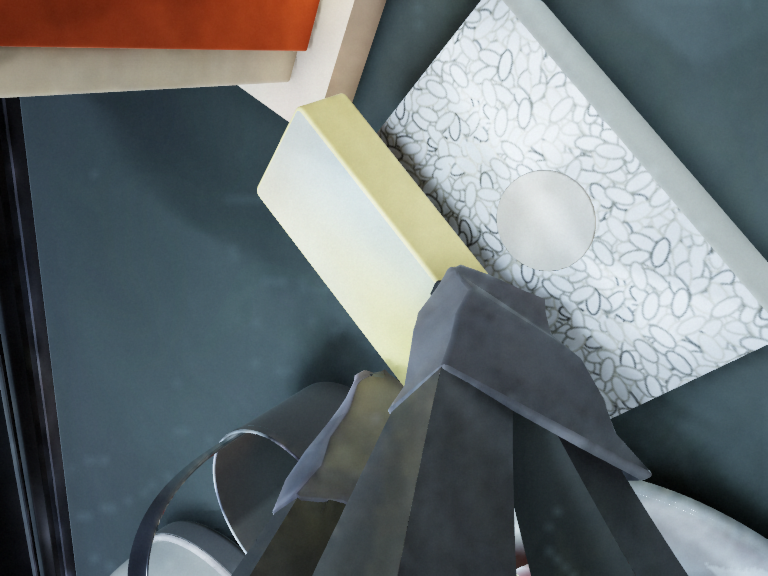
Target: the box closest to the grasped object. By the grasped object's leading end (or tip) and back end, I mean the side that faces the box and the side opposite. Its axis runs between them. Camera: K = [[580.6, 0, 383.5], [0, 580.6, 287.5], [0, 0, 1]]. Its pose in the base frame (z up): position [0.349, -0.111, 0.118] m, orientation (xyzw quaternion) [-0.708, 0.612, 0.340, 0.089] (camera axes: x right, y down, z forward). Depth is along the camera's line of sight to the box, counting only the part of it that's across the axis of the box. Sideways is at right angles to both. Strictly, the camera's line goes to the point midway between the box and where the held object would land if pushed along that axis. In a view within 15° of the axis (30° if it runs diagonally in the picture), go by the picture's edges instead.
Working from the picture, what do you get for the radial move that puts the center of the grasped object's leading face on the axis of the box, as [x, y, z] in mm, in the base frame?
[14.3, -14.9, 0.0]

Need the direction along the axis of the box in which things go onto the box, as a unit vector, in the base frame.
[0.00, 0.00, -1.00]

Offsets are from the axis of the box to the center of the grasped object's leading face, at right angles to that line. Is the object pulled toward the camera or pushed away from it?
pushed

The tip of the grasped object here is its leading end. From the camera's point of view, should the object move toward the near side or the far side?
Toward the near side.

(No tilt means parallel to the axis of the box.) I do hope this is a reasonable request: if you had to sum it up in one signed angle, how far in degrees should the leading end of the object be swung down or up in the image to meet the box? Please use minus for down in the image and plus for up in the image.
-5°

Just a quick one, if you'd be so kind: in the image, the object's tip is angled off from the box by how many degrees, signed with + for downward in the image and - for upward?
-5°

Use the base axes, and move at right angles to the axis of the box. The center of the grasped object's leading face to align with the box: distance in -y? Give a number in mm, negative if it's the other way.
+14.9

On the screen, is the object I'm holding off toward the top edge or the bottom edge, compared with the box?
bottom

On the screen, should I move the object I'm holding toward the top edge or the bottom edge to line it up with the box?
top

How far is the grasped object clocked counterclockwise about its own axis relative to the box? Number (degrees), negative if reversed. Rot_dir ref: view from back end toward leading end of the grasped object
-1

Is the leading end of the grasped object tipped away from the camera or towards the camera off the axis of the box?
towards

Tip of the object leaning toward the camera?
Yes

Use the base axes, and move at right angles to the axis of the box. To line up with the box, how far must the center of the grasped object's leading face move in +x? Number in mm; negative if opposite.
+14.3

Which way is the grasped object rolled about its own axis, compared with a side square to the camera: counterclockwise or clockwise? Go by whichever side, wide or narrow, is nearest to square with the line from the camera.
counterclockwise
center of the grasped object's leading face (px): [439, 292]
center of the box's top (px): [542, 222]
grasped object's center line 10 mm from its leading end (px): [405, 316]
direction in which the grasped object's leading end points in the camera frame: [0.65, -0.43, 0.62]
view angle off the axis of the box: 25 deg
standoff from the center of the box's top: 8.6 mm
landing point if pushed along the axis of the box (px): [461, 279]
